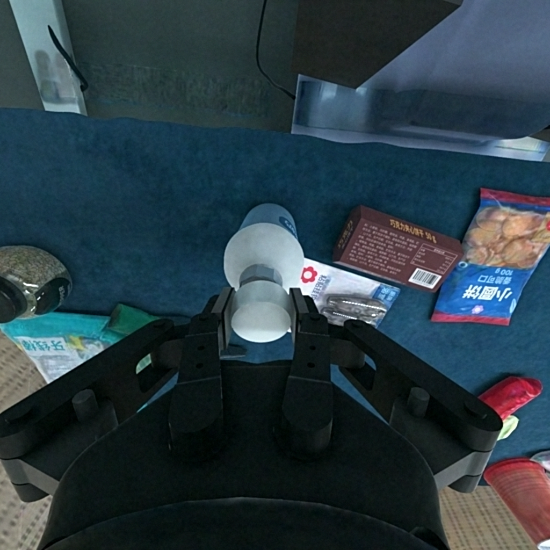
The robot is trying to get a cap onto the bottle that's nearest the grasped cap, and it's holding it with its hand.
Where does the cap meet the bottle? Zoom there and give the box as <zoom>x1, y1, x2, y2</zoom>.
<zoom>200, 240, 300, 340</zoom>
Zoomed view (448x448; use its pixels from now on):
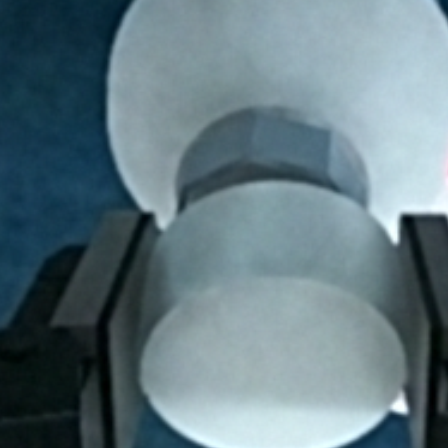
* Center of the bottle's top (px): [265, 242]
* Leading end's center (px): [275, 281]
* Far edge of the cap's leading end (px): [261, 368]
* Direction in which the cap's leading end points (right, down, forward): [-0.04, -0.60, 0.80]
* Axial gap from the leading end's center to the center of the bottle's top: 10.4 mm

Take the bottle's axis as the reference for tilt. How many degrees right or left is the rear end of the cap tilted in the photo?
5° right.

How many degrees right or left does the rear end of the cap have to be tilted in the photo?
5° left.

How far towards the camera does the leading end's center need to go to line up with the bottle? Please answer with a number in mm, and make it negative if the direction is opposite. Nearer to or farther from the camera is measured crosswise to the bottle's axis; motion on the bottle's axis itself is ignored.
-0.5

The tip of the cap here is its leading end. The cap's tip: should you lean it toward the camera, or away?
away

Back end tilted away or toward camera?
away

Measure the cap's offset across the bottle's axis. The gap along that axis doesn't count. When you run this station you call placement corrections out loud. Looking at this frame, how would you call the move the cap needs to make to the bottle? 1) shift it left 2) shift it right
1

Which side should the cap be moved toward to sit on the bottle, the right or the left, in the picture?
left
